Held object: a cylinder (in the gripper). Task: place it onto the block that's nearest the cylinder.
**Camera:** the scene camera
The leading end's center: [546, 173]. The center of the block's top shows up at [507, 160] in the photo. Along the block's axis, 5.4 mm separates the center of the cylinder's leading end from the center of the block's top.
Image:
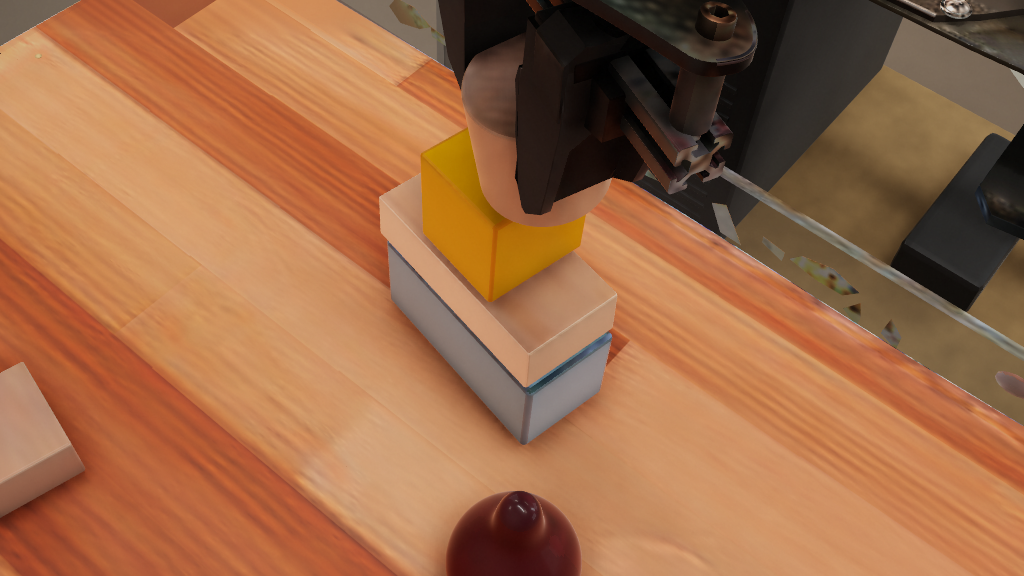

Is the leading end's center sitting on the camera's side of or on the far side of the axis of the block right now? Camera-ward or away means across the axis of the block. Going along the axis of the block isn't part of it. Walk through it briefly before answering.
Leading end at [546, 173], block at [507, 160]
Gap along the axis ≈ 5.4 mm
Pushed straight on, it lands at [544, 189]
Its miss has a component of 25.6 px towards the camera
Scale that way ≈ 3.36 px/mm
Offset = 25.6 / 3.36 = 7.6 mm
Answer: Camera's side
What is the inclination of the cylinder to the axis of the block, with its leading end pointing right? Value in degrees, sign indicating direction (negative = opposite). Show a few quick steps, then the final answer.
Leading end at [546, 173]
10 mm back along its center line: [542, 144]
If it were straight, that would be at [549, 142]
The difference has a component of 6.7 px left
At about 4.71 px/mm, that's 6.7 / 4.71 = 1.4 mm
Its back end leans asin(1.4 / 10) = 8° that way, so its leading end points right
Answer: 8
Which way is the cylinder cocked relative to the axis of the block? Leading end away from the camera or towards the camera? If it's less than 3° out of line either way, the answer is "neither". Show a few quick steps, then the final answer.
If it were straight, the cylinder would be seen about 41° from end-on
It's seen about 37° from end-on
Its back end leans 41 - 37 = 4° towards the camera, so its leading end points away from the camera
Answer: Away
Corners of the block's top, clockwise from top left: [417, 152], [517, 96], [596, 168], [495, 230]
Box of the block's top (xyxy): [417, 96, 596, 230]
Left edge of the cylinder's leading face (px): [480, 173]
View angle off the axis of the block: 42°
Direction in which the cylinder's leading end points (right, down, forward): [0.10, 0.51, 0.85]
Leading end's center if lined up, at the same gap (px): [508, 144]
